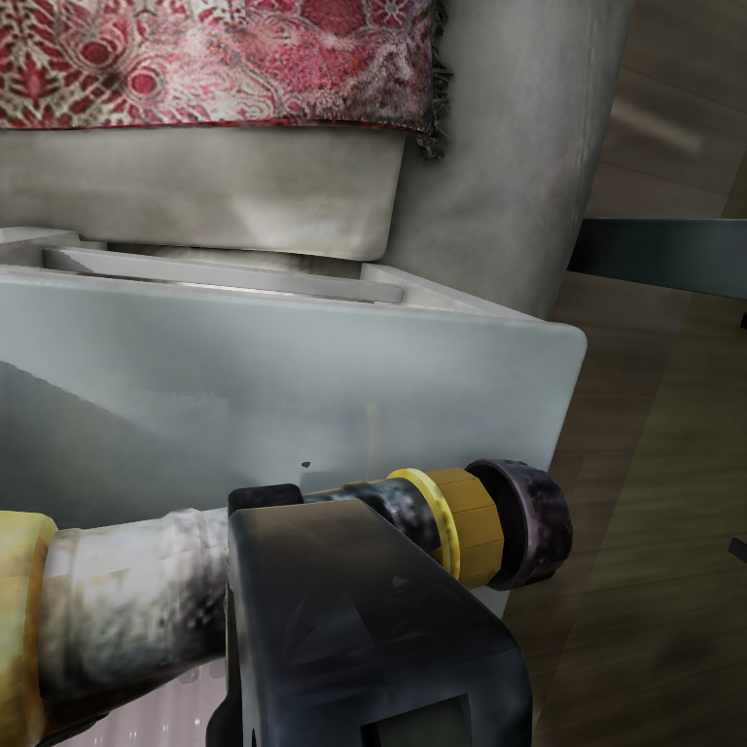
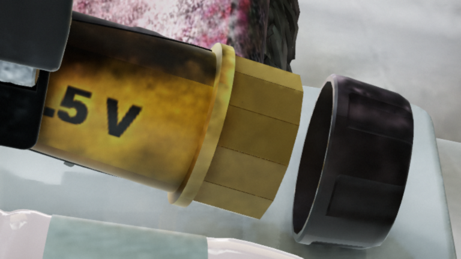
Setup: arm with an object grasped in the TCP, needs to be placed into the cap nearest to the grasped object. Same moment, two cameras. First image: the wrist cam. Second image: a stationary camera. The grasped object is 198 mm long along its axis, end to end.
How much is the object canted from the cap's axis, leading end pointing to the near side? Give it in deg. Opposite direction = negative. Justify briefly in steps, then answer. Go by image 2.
If it were straight, the object would be seen about 83° from end-on
It's seen about 77° from end-on
Its rear end leans 83 - 77 = 6° to the near side, so its leading end points to the far side
Final answer: -6

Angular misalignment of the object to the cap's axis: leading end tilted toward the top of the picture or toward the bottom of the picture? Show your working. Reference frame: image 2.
Leading end at (275, 147)
50 mm back along its center line: (116, 100)
If it were straight, that would be at (112, 112)
The difference has a component of 12.5 px toward the top of the picture
At about 3.38 px/mm, that's 12.5 / 3.38 = 3.7 mm
Its rear end leans asin(3.7 / 50) = 4° that way, so its leading end points toward the bottom of the picture
Final answer: Down

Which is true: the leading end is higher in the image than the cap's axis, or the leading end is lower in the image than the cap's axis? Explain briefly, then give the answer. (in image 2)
Leading end at (275, 147), cap at (312, 157)
Gap along the axis ≈ 11.6 mm
Pushed straight in, it lands at (312, 155)
Its miss has a component of 2.1 px toward the top of the picture
Scale that way ≈ 3.31 px/mm
Offset = 2.1 / 3.31 = 0.6 mm
Final answer: Higher
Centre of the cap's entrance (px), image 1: (485, 522)
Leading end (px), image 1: (462, 524)
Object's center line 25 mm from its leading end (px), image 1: (410, 536)
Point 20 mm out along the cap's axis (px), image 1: (444, 525)
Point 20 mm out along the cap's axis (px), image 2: (247, 143)
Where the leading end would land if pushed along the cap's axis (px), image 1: (486, 522)
